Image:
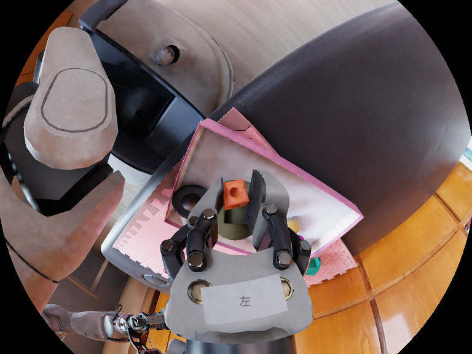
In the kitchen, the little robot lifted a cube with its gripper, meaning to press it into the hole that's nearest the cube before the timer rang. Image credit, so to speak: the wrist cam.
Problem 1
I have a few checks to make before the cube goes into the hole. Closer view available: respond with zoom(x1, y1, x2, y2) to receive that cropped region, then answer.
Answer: zoom(180, 160, 280, 260)
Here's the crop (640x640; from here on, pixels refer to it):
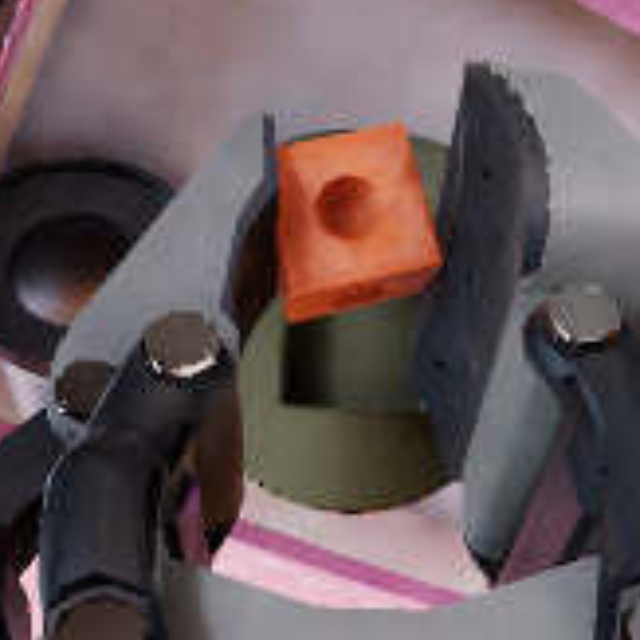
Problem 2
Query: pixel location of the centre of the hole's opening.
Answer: (353, 337)
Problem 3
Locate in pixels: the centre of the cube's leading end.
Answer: (337, 243)
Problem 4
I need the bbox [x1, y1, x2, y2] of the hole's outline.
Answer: [276, 263, 427, 411]
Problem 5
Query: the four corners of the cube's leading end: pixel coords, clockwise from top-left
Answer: (255, 193), (385, 165), (420, 292), (286, 323)
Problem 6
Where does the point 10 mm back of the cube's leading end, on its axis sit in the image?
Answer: (343, 226)
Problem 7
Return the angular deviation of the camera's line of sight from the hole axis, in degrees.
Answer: 10.3
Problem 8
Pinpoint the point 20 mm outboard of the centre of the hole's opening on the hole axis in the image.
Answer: (352, 312)
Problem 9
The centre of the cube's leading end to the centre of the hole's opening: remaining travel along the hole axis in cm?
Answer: Hard to tell from nearly end-on: roughly 1.00 to 2.80 cm. A look from the side would help.
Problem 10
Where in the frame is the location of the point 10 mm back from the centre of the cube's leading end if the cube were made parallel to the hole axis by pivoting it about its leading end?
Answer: (336, 223)
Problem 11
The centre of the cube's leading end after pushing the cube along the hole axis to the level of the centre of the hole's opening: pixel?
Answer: (340, 276)
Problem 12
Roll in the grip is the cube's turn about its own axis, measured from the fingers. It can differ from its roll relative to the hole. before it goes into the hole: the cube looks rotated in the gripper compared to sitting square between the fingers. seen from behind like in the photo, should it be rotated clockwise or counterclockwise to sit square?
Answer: clockwise
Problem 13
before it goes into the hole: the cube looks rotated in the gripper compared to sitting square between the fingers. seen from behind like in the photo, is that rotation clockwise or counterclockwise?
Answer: counterclockwise
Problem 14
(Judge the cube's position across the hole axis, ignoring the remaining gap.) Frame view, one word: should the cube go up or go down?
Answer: down
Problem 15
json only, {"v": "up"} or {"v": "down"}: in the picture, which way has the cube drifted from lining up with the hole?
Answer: {"v": "up"}
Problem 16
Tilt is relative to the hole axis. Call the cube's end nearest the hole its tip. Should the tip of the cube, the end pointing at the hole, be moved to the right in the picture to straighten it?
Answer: Yes
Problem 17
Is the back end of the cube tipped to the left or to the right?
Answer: right
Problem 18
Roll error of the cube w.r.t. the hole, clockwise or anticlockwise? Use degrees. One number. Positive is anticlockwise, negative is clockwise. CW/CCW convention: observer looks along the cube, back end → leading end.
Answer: +16.8
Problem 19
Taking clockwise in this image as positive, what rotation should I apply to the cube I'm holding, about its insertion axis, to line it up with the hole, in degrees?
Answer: +16.8°
